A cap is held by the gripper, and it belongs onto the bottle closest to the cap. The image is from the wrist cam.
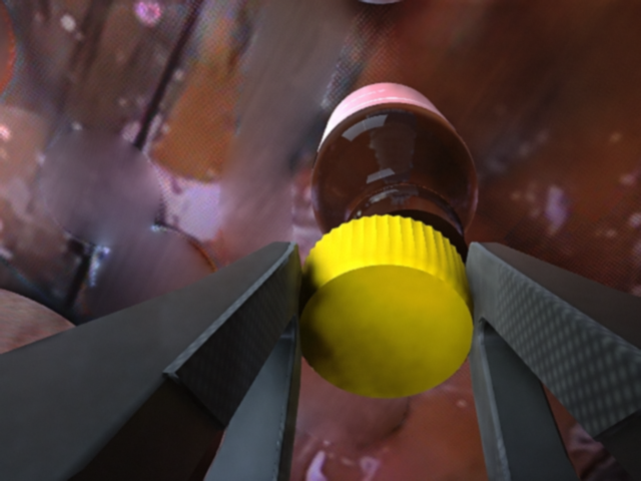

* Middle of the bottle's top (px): (406, 268)
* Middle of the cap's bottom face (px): (382, 287)
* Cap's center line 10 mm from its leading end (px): (383, 321)
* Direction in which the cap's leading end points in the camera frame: [0.07, -0.52, 0.85]
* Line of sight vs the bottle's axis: 25°
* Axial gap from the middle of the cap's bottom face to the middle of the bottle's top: 8 mm
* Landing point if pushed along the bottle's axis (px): (380, 268)
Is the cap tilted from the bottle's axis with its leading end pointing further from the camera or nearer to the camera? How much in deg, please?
Nearer, 10°
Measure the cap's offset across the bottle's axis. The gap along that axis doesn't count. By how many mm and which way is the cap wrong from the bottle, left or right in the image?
5 mm left
